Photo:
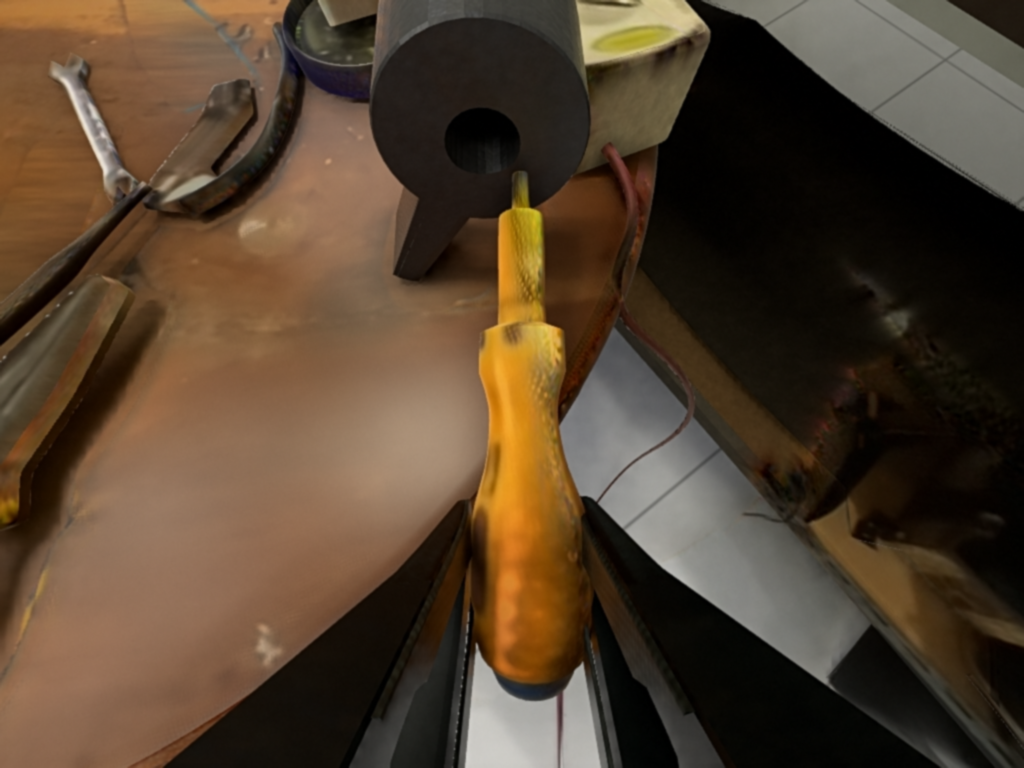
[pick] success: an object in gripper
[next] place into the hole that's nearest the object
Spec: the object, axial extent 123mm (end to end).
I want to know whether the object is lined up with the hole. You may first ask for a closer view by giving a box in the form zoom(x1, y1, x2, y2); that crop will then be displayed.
zoom(430, 20, 780, 370)
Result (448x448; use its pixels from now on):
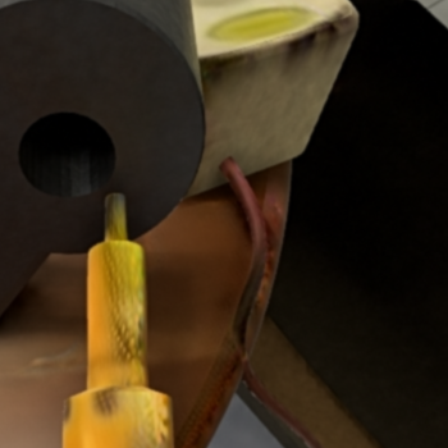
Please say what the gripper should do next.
Tilt the object's back end 14 degrees nearer to the camera, pivoting on its leading end. Shift the object 8.8 mm to the left and 8.3 mm nearer to the camera. Then slide it straight in.
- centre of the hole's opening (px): (67, 160)
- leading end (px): (115, 199)
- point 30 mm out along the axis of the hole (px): (70, 304)
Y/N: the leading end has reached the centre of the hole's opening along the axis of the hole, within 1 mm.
yes
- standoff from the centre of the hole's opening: 0.7 mm
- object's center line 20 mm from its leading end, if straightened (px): (120, 286)
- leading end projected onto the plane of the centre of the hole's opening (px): (115, 196)
